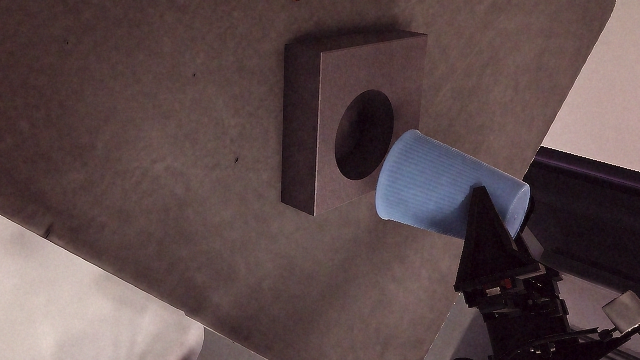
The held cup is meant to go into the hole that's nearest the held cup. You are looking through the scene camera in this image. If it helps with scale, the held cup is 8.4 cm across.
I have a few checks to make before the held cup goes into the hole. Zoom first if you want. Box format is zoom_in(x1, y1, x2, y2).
zoom_in(330, 0, 600, 270)
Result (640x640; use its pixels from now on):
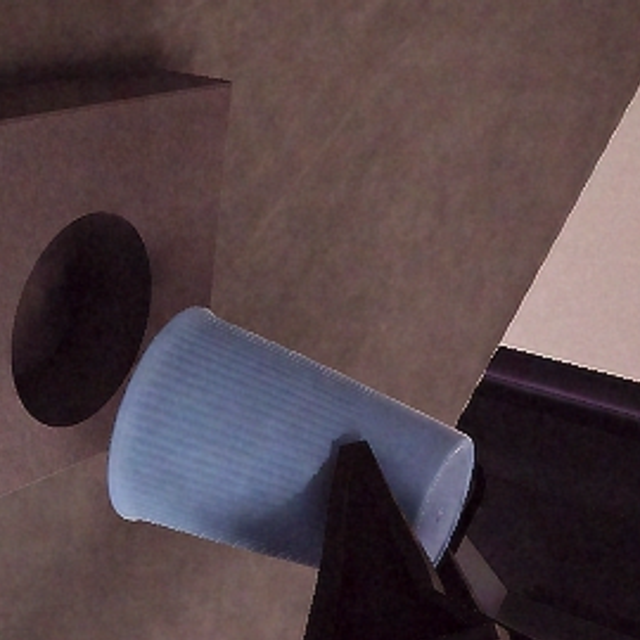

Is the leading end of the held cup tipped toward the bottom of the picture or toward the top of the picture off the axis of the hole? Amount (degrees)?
Up, 2°

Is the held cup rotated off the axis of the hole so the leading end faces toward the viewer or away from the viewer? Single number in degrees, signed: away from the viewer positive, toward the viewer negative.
-8

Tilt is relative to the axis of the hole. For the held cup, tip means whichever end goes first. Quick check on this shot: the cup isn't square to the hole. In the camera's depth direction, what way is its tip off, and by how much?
Toward the camera, 8°

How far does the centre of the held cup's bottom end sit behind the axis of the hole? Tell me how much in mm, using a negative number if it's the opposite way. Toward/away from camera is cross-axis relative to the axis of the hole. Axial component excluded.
11.3

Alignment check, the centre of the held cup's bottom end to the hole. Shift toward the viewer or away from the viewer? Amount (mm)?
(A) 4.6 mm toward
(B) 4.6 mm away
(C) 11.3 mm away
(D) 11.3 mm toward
D

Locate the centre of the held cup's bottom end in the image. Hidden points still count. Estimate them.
(165, 413)

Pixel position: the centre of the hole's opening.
(84, 321)

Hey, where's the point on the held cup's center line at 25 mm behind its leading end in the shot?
(224, 435)

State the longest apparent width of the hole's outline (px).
222 px

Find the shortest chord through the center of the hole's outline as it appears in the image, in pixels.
129 px

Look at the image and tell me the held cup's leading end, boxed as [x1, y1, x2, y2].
[105, 306, 220, 518]

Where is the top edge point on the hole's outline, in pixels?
(119, 215)

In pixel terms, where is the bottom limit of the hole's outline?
(49, 426)

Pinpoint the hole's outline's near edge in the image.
(19, 298)

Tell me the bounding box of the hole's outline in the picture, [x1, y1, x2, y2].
[11, 212, 150, 427]

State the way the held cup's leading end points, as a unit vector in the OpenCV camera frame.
[-0.81, -0.33, 0.49]

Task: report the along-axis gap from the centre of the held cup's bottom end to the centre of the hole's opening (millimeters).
40.4 mm

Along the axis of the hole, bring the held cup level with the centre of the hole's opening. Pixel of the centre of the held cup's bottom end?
(81, 384)

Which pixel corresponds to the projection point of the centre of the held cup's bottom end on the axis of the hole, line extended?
(169, 347)

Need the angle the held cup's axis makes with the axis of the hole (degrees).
9°
